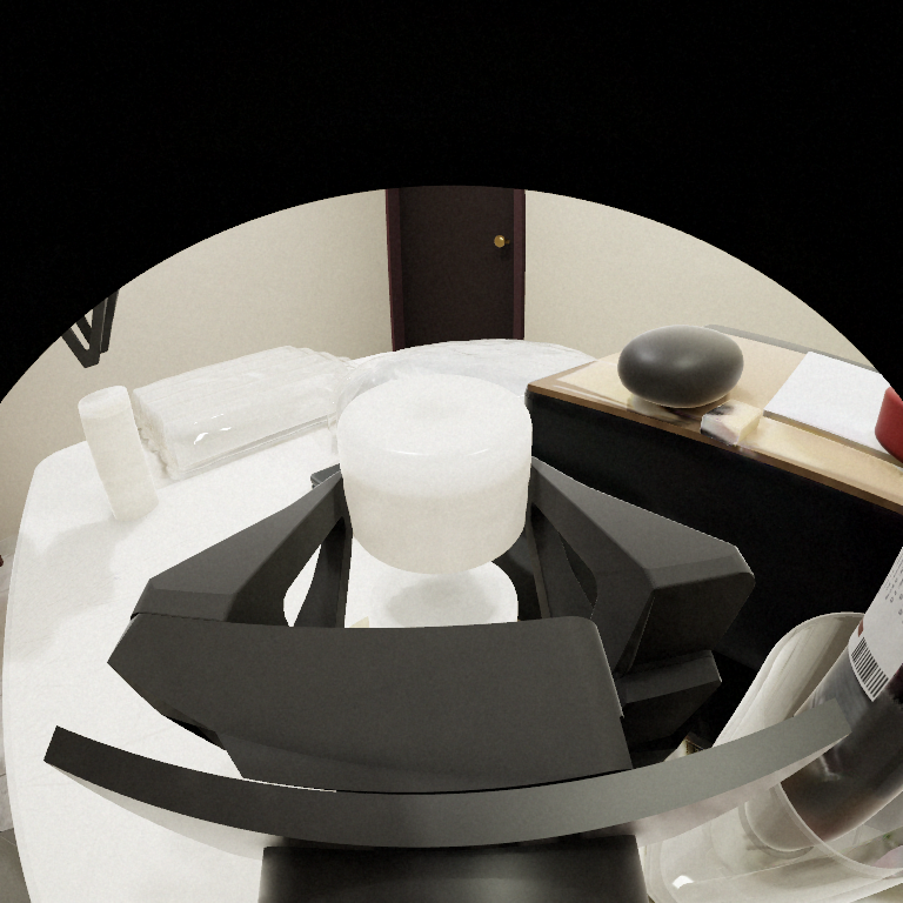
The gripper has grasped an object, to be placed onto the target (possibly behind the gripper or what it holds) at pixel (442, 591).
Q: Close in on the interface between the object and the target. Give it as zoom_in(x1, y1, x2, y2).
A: zoom_in(240, 350, 650, 760)
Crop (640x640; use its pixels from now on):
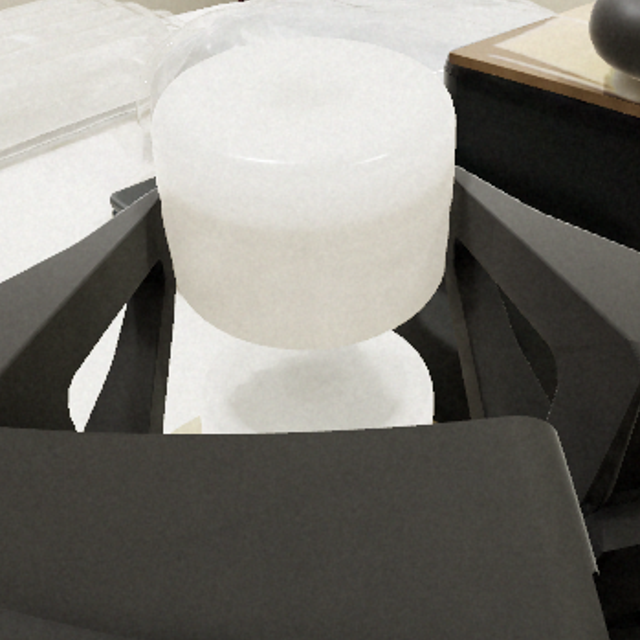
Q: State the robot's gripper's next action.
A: Tilt the object's back end 6.5° further from the camera, pivoting on its bottom. Move the object 2.6 mm nearer to the camera. Then guide it straight on.
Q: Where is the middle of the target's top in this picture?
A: (315, 377)
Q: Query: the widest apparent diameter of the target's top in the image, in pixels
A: 223 px
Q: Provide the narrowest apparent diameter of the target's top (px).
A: 153 px
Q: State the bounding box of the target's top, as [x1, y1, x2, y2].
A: [204, 309, 426, 463]
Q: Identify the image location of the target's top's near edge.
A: (319, 465)
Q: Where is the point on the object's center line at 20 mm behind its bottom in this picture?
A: (305, 162)
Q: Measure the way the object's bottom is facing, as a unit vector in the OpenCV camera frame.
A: [0.02, 0.84, 0.54]
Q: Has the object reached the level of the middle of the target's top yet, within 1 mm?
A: No
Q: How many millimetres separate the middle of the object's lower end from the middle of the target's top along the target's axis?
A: 32.6 mm
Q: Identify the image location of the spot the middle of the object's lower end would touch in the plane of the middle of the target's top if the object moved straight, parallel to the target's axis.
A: (314, 370)
